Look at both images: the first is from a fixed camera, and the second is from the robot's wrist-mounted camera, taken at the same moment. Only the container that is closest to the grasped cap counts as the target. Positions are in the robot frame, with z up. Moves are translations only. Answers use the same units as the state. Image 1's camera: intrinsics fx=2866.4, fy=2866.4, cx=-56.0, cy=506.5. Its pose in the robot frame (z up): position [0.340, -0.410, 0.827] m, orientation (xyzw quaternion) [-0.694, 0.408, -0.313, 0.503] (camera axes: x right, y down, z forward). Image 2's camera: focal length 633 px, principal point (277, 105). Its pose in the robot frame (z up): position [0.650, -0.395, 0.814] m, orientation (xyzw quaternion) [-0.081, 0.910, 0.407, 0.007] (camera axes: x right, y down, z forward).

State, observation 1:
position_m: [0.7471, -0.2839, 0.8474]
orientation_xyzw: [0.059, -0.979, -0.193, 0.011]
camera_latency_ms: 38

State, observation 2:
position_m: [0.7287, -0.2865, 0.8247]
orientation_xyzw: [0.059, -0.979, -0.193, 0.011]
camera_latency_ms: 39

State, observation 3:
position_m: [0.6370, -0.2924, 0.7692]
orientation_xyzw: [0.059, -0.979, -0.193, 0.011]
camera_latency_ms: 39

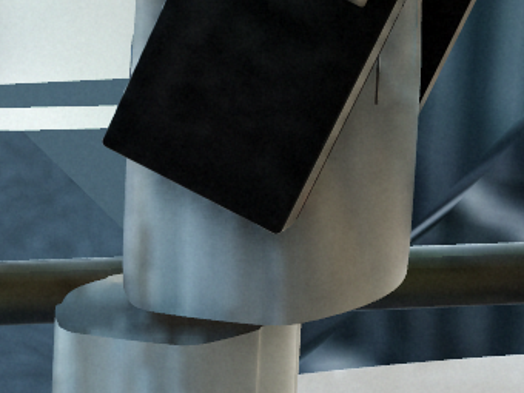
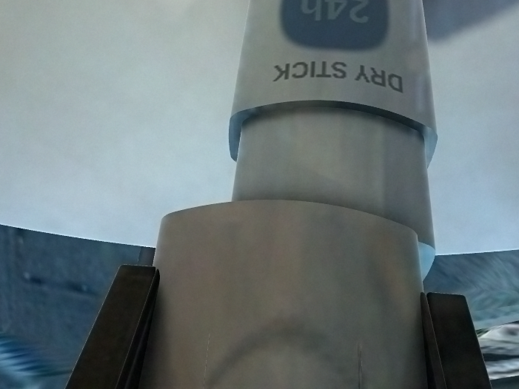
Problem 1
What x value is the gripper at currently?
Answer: 0.6370 m
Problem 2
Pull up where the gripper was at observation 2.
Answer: [0.7287, -0.2865, 0.8247]
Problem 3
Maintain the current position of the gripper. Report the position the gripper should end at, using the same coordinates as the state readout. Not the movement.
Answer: [0.6370, -0.2924, 0.7692]
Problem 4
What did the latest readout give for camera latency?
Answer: 39 ms
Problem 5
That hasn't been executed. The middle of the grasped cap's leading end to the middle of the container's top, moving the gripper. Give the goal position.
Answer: [0.6283, -0.2857, 0.7669]
